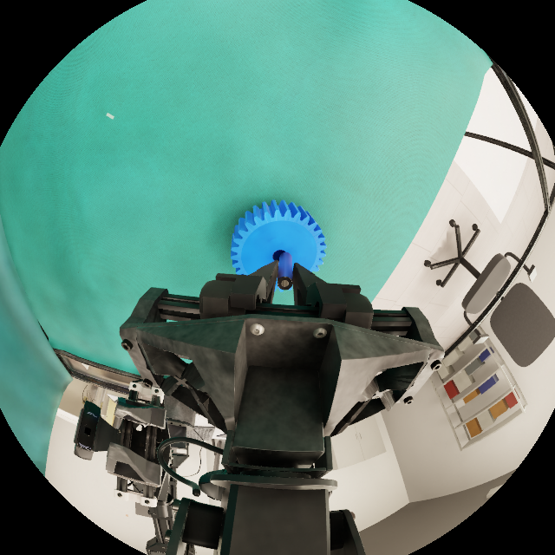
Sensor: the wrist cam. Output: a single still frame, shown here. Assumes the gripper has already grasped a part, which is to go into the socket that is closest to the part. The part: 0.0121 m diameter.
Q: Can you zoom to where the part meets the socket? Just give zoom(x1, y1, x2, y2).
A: zoom(250, 220, 350, 320)
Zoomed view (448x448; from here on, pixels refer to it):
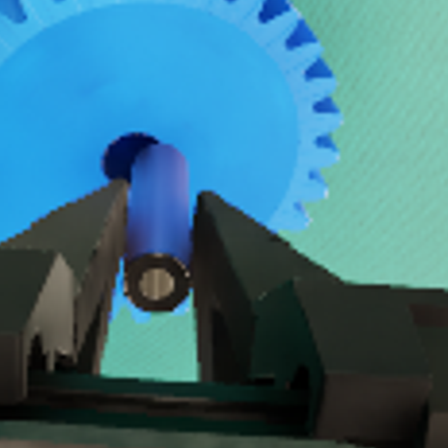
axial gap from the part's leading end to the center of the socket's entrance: 3.0 mm

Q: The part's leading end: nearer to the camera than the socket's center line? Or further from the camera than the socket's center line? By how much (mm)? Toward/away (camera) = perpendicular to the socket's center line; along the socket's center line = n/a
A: 1.6 mm further

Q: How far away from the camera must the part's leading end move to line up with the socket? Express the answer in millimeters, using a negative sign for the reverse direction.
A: -1.6

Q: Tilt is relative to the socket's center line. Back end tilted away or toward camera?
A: toward

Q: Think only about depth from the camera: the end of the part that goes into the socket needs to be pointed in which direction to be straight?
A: Toward the camera

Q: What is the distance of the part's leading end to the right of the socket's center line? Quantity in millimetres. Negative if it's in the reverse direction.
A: 5.2

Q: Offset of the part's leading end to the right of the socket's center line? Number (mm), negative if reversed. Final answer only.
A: 5.2
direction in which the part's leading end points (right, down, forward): [0.05, -0.45, 0.89]
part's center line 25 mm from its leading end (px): [158, 215]
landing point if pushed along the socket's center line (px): [158, 161]

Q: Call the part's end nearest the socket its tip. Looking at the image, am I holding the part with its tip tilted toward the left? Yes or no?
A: No

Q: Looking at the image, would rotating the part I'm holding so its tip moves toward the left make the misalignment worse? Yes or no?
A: No
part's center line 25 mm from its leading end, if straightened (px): [180, 236]
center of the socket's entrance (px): [134, 161]
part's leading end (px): [160, 168]
